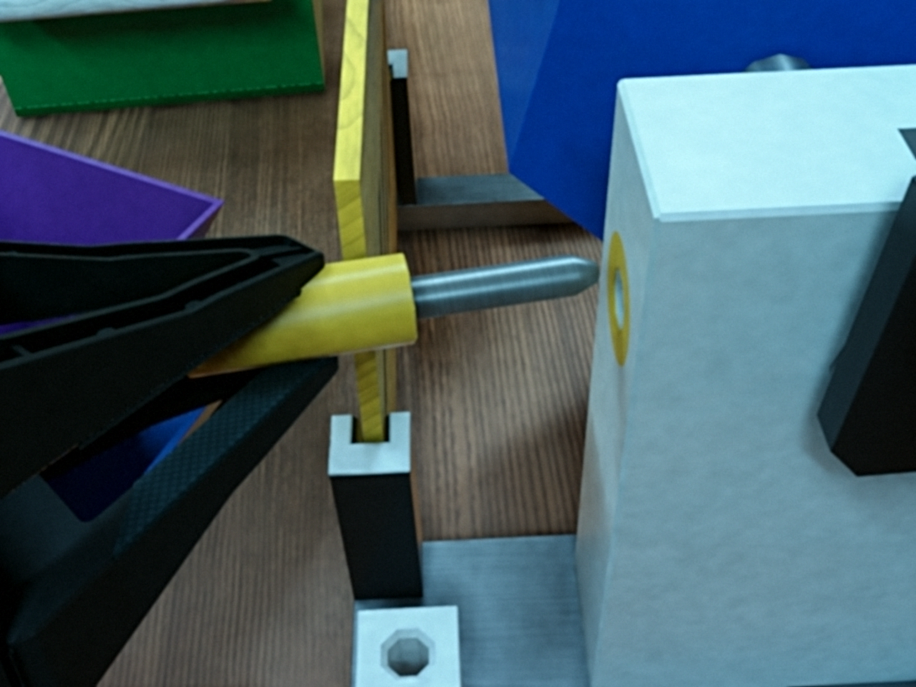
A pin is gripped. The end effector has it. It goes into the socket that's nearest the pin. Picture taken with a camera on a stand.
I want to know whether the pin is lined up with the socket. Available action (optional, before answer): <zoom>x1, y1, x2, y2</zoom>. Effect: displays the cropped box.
<zoom>450, 140, 670, 360</zoom>
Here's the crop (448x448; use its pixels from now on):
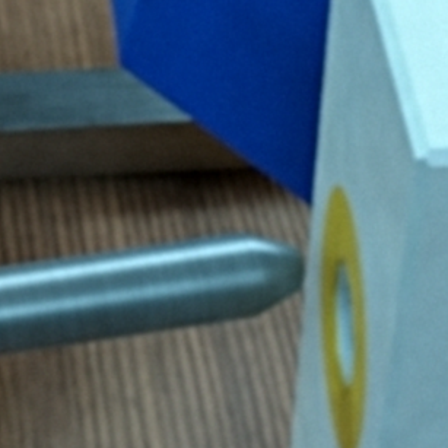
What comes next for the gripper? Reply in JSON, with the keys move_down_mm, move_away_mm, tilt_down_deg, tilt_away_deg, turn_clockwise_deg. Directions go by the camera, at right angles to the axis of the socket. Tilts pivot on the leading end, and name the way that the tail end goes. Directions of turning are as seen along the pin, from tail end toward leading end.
{"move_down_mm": 5.4, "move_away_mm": 0.8, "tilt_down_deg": -5, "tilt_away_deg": 7, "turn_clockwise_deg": 0}
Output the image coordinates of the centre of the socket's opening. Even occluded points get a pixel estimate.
(342, 323)
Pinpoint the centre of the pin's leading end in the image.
(300, 268)
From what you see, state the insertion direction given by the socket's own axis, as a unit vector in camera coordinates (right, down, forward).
[1.00, -0.05, 0.01]
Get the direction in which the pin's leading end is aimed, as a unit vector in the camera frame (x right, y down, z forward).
[0.98, -0.15, 0.13]
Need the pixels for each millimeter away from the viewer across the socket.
1.8
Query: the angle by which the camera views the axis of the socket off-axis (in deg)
81 deg
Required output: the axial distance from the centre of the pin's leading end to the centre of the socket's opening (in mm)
3.8 mm
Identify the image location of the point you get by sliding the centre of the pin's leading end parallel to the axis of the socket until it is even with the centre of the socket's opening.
(341, 266)
